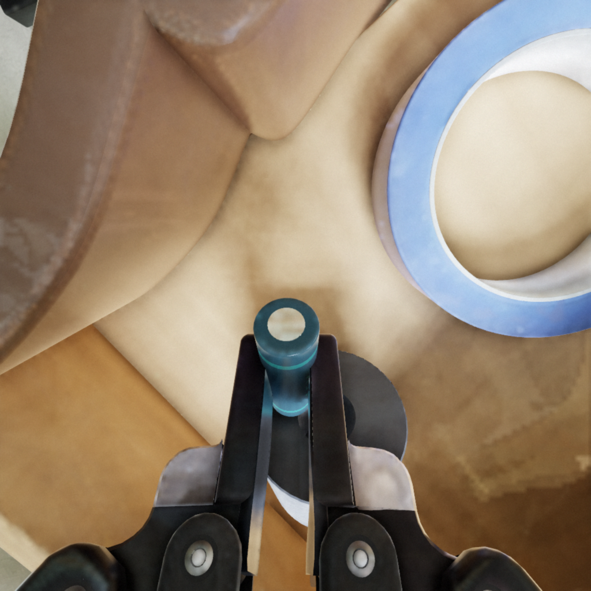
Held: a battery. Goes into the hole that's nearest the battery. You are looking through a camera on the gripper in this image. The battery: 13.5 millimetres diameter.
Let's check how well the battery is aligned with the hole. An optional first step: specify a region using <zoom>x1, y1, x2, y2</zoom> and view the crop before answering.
<zoom>150, 230, 390, 470</zoom>
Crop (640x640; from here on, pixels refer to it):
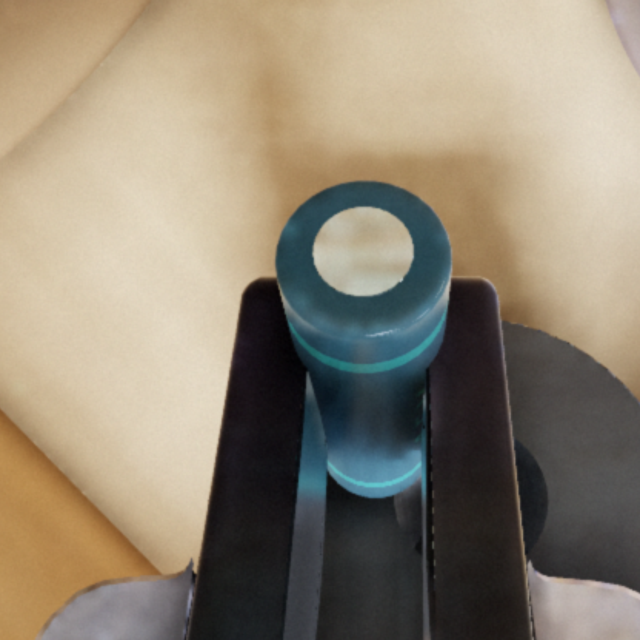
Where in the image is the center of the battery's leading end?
[376, 444]
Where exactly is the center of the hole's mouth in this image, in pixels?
[470, 495]
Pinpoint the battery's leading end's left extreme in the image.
[322, 448]
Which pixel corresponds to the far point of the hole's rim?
[460, 423]
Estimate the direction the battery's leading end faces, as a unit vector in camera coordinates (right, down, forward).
[0.01, 0.54, 0.84]
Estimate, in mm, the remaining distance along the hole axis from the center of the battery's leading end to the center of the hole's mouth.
1.5 mm
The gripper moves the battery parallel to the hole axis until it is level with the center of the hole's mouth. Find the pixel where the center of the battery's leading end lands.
[377, 449]
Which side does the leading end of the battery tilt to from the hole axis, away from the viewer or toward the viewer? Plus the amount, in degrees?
Away, 8°
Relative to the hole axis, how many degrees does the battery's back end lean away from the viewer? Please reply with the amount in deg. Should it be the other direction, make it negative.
-8
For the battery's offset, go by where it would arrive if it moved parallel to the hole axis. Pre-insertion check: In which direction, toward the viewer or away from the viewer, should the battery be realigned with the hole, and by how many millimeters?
Toward the viewer, 6.9 mm
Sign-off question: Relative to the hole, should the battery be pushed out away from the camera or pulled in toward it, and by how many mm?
In toward the camera, 6.9 mm
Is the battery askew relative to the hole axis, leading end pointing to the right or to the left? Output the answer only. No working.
Left
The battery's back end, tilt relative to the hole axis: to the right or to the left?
Right
